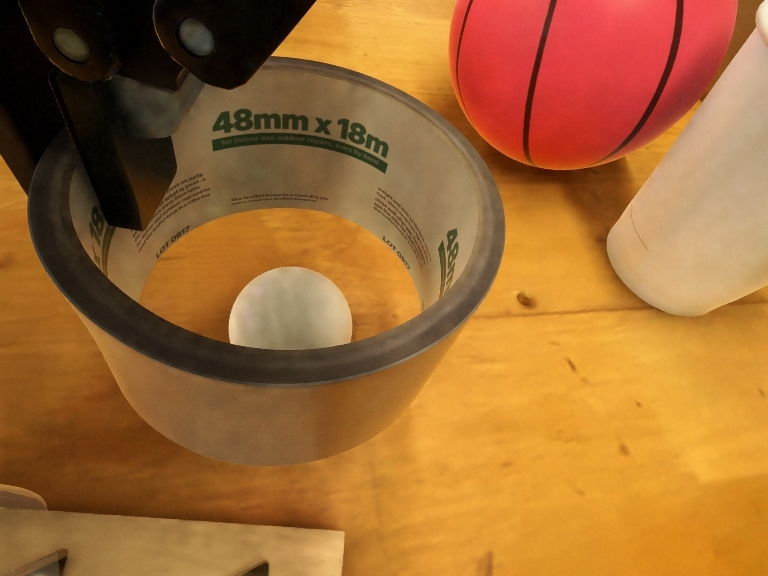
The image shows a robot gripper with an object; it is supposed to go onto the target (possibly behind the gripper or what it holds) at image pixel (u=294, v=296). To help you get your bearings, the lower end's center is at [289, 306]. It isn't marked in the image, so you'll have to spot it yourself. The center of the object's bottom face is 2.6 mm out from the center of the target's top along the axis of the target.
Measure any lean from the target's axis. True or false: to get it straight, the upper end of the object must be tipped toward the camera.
True
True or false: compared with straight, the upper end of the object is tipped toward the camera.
False
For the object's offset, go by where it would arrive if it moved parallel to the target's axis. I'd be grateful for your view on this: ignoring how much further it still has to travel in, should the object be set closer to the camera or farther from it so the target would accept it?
farther
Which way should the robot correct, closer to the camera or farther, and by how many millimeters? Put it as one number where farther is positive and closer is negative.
+5.1 mm
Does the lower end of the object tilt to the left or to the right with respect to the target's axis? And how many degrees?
Left, 1°
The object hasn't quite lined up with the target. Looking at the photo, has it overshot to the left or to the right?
It has overshot to the left.
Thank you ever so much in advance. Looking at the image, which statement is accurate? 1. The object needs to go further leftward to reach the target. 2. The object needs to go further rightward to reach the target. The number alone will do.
2
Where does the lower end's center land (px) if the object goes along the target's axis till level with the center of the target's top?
[288, 311]
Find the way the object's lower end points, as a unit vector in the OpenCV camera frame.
[-0.20, 0.56, 0.80]
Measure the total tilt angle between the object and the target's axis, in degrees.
2°
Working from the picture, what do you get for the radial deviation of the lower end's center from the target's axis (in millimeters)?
5.2 mm
